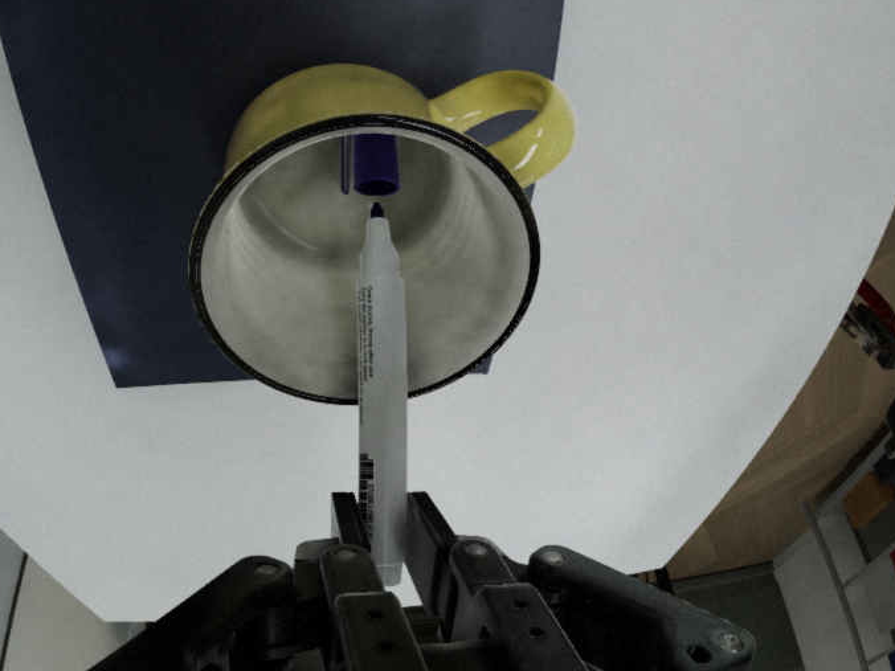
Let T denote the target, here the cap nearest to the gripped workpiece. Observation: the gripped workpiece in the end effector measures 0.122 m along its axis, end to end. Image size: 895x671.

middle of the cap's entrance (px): (376,188)
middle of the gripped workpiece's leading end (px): (376,202)
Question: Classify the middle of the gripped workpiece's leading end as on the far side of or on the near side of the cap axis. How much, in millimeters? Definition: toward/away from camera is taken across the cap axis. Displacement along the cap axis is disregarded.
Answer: 1.9 mm to the far side
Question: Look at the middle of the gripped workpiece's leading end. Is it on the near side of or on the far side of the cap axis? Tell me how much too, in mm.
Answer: 1.9 mm to the far side
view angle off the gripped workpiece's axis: 62 deg
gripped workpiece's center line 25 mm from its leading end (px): (379,271)
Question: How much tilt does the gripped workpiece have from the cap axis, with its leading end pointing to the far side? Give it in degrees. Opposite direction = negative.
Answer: 6
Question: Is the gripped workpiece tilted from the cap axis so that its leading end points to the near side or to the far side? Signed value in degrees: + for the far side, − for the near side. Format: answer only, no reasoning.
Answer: 6
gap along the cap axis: 4.5 mm
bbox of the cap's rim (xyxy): [356, 180, 396, 195]
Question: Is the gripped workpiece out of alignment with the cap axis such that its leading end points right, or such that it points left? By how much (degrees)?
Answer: 1 deg left
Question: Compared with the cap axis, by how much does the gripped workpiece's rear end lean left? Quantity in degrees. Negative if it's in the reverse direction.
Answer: -1
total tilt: 6 deg
